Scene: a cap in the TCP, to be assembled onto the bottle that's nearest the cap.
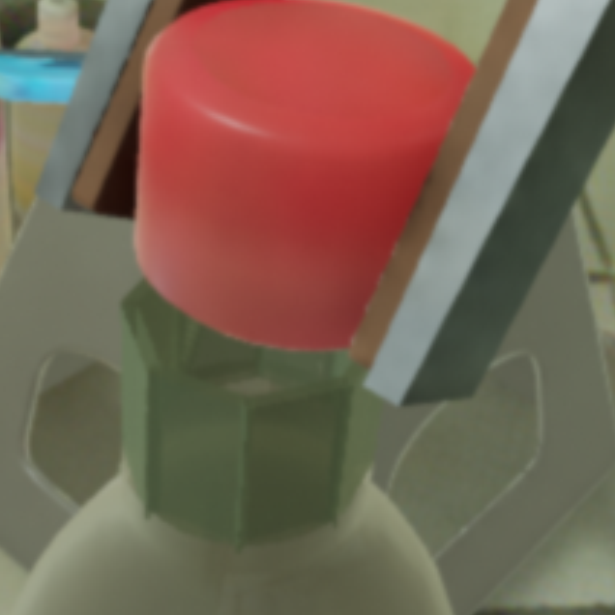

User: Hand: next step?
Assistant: Swing the cap's top 3.9° nearer to the camera, pivoting on its lower end. Move the cap 3.2 mm to the left and 5.5 mm nearer to the camera. Then slide it straight on.
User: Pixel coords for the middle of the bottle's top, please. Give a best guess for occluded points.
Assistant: x=259, y=310
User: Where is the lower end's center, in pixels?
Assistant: x=296, y=263
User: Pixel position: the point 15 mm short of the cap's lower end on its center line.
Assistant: x=314, y=132
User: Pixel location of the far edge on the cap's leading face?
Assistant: x=302, y=184
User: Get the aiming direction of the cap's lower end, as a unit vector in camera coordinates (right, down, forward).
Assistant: [-0.17, 0.85, 0.50]
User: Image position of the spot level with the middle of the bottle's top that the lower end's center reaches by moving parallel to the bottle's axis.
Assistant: x=295, y=277
